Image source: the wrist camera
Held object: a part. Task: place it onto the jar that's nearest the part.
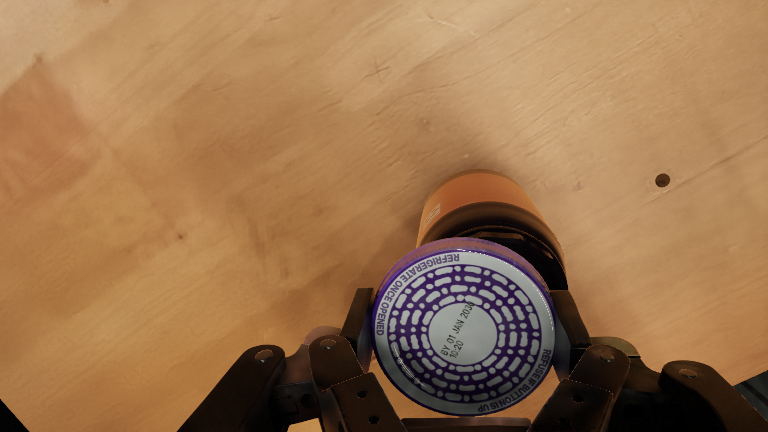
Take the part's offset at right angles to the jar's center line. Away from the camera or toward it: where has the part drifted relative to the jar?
Toward it
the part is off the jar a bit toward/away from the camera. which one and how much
toward, 5.0 mm
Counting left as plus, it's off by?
13.3 mm
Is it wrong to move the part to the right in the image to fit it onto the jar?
No
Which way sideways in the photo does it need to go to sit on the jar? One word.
right
